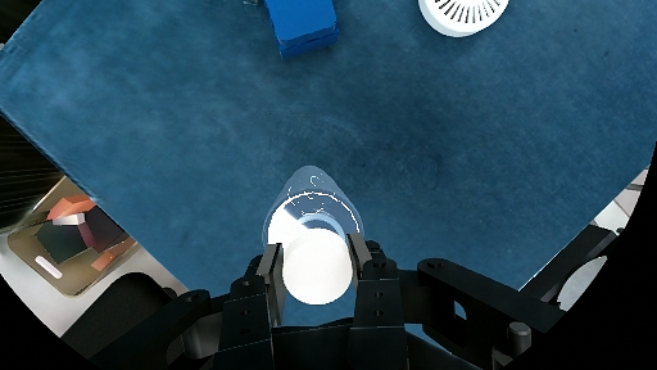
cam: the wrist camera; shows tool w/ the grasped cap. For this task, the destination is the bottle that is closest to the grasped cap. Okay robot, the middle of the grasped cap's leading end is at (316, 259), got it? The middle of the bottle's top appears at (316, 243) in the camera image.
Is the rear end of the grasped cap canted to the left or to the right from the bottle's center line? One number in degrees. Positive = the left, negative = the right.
-0.4
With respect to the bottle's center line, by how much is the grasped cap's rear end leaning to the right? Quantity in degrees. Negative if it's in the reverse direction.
+0.4
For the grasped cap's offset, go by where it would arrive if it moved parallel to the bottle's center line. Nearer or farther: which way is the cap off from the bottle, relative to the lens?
Farther
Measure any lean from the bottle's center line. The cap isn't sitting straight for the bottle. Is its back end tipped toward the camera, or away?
Away
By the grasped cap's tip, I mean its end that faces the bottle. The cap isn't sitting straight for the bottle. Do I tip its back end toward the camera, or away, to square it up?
Toward
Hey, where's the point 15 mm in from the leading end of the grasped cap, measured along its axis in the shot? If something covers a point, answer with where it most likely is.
(317, 274)
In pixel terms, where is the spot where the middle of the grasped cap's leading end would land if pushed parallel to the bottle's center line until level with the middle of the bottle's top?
(316, 249)
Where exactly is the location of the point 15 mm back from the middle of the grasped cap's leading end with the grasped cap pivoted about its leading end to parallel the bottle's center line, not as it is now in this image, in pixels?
(317, 270)
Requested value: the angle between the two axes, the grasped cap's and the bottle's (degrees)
6.8 deg
